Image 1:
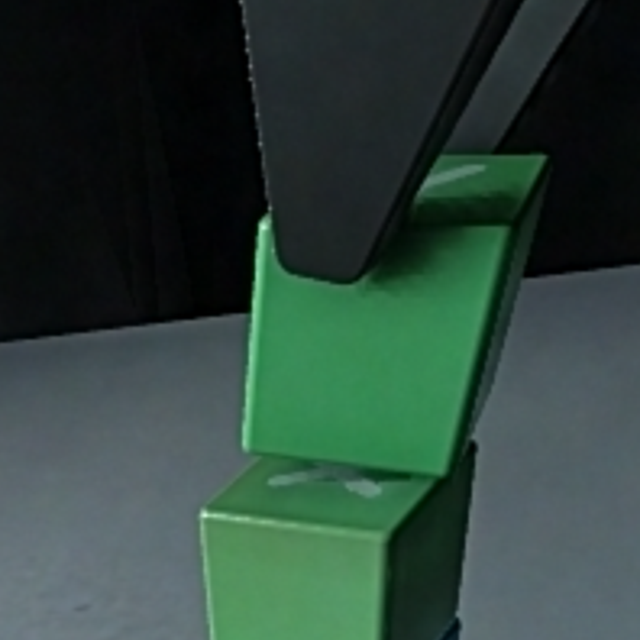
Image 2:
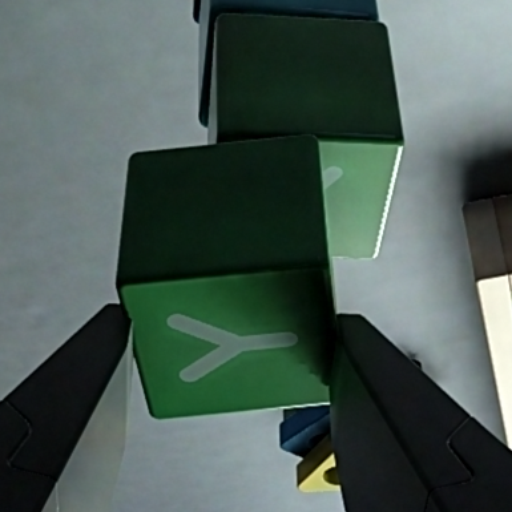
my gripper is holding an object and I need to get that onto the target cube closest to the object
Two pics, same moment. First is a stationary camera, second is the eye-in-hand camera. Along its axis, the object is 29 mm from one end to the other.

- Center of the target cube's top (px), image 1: (336, 473)
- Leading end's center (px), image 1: (367, 422)
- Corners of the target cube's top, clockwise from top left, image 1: (193, 510), (291, 423), (483, 434), (393, 536)
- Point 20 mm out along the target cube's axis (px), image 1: (338, 322)
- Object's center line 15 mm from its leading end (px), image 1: (387, 311)
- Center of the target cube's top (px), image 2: (302, 201)
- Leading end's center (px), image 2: (234, 213)
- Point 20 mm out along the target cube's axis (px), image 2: (309, 299)
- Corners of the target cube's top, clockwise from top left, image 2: (216, 132), (408, 140), (379, 263), (206, 257)
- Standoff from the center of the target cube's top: 2.6 mm
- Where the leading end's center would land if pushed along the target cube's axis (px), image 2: (234, 201)
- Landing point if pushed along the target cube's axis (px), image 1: (367, 439)
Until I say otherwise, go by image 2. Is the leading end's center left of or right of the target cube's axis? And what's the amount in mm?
10.9 mm left
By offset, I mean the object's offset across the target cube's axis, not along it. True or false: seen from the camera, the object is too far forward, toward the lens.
True
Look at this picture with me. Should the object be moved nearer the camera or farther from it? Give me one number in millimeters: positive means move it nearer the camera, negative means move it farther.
-0.8 mm
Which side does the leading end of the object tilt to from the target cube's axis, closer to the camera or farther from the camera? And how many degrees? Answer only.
8° farther
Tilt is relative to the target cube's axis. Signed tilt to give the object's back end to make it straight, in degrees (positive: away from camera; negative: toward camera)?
+8°
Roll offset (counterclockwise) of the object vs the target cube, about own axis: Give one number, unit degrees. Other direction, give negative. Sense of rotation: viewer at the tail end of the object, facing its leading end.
11
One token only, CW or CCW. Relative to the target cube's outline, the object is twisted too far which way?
CCW
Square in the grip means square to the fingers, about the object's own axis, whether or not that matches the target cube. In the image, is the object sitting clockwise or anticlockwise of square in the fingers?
anticlockwise
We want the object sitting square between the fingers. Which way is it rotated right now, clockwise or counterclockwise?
Right now it's rotated counterclockwise, by 11°.
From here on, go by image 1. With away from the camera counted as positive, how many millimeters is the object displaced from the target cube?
10.2 mm
